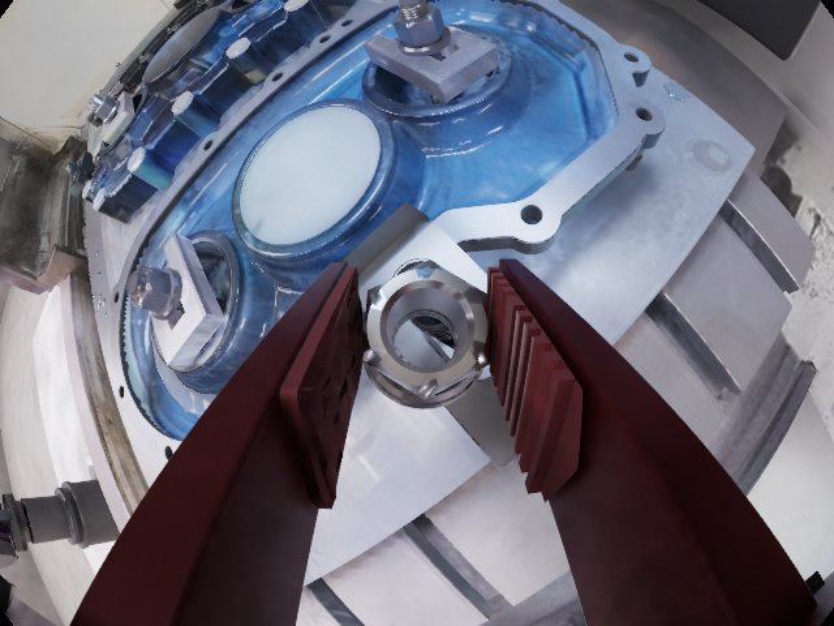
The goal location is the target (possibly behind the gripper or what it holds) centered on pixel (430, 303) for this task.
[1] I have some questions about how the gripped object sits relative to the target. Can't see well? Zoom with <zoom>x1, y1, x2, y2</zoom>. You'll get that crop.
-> <zoom>310, 190, 560, 440</zoom>
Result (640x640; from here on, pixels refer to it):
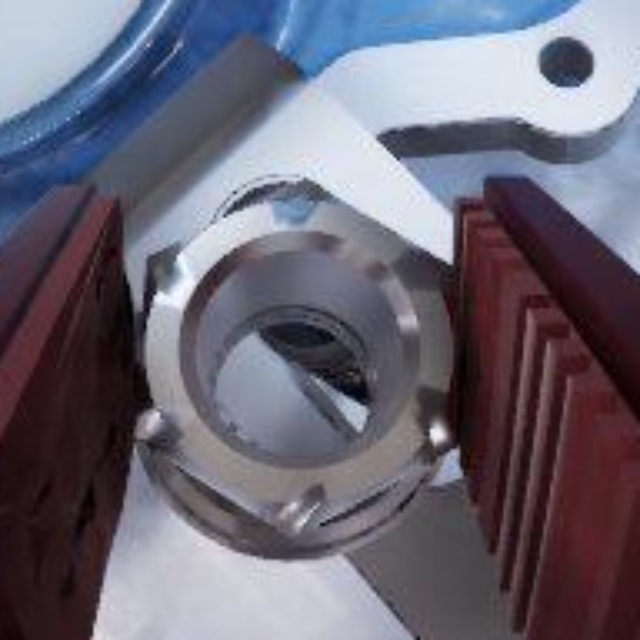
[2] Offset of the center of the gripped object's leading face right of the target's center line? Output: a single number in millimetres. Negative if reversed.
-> -0.4
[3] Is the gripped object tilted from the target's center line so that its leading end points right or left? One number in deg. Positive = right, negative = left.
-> -15
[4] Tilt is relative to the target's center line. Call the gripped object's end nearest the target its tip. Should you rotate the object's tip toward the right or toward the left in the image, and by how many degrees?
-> Toward the right, 15°
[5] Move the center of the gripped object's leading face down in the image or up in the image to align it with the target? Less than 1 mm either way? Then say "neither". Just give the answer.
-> Up
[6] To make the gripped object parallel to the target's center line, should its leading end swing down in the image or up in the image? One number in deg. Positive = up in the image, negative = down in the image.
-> 2
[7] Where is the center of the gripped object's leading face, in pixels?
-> (292, 397)
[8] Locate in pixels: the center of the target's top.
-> (307, 290)
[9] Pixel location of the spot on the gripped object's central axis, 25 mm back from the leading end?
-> (299, 346)
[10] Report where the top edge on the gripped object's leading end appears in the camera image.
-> (291, 241)
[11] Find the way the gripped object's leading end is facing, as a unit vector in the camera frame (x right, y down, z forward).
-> [0.00, 0.23, 0.97]
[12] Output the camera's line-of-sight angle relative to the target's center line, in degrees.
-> 18°
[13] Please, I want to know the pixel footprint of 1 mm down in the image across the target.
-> 9.1
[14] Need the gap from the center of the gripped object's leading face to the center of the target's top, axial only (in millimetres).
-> 5.8 mm
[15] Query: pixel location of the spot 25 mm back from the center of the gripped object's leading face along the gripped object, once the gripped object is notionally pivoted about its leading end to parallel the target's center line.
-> (211, 360)
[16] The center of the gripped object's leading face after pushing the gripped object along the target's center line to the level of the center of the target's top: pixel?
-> (305, 403)
